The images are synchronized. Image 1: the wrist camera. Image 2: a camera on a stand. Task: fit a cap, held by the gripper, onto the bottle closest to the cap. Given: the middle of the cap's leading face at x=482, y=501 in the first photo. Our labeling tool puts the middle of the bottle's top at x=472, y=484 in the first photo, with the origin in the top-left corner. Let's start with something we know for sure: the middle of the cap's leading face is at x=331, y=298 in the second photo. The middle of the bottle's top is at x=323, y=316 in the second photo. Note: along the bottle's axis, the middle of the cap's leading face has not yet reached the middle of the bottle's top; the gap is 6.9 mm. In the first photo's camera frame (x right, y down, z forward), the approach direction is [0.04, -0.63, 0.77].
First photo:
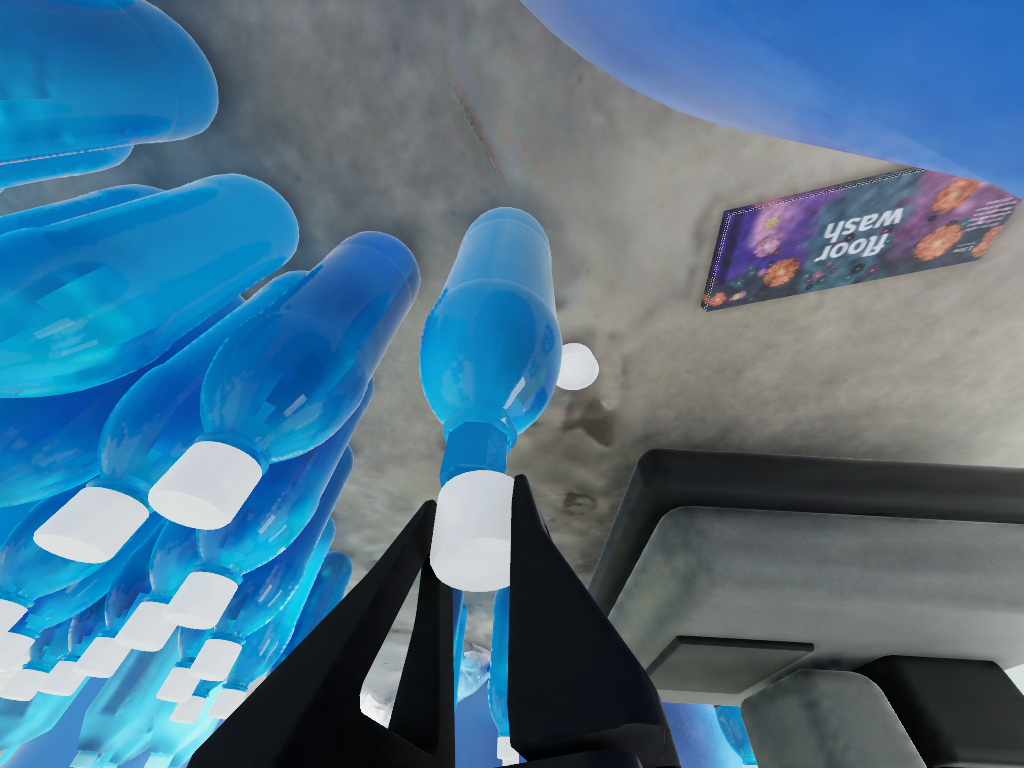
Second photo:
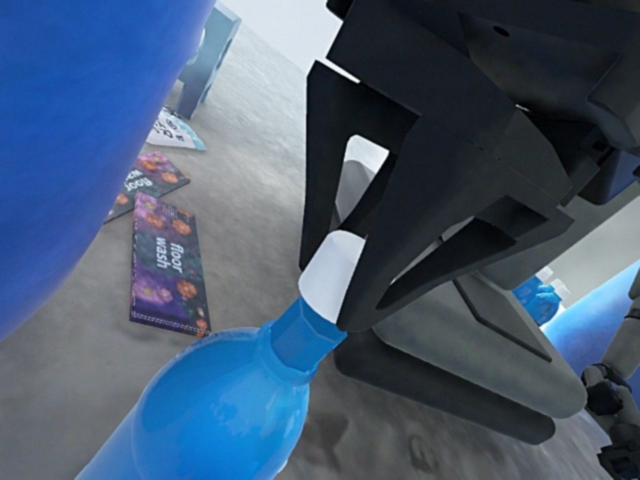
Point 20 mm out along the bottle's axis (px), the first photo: x=464, y=536
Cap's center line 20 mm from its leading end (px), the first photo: x=481, y=554
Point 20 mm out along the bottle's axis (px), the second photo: x=355, y=285
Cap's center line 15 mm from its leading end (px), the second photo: x=351, y=270
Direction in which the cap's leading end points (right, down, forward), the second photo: [-0.50, 0.78, 0.38]
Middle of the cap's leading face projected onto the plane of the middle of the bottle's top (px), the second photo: x=321, y=308
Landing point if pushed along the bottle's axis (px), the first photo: x=484, y=484
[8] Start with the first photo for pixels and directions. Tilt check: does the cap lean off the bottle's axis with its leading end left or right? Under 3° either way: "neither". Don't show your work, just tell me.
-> Left
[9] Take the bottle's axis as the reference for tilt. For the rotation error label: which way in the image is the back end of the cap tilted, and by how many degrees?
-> Right, 5°
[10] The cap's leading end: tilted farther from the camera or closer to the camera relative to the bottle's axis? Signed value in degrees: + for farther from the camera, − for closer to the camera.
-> +7
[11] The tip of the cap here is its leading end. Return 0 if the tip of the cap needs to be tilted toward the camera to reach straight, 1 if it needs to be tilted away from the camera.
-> 0
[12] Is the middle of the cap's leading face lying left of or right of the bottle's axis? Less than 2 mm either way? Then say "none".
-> Right
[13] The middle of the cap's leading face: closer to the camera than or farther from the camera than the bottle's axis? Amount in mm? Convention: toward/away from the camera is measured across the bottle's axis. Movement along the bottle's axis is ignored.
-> Closer, 0.9 mm
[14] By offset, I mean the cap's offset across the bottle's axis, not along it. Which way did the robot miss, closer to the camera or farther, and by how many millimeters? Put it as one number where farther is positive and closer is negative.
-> -0.9 mm
